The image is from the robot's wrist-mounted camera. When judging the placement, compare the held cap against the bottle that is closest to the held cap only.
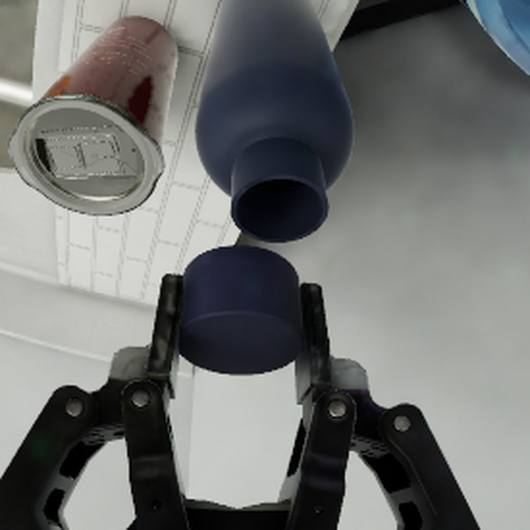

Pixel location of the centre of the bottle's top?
[279, 211]
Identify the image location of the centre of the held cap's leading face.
[240, 283]
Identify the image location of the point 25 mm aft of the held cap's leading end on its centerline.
[239, 342]
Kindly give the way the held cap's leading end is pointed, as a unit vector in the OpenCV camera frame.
[-0.01, -0.63, 0.78]
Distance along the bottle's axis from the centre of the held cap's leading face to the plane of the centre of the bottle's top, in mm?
21.2 mm
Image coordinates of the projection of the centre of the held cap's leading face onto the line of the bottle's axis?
[282, 257]
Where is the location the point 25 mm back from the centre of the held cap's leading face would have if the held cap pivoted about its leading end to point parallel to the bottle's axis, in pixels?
[239, 345]
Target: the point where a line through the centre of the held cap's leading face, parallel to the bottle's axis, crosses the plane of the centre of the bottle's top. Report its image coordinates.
[241, 238]
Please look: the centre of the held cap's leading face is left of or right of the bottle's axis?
left
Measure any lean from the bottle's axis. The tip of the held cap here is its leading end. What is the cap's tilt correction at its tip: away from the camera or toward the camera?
The tip needs 4° toward the camera.
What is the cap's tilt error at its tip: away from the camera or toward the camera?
The tip is off by 4° away from the camera.
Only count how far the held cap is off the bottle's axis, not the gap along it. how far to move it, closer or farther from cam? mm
closer, 15.0 mm
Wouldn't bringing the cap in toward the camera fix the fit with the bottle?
Yes
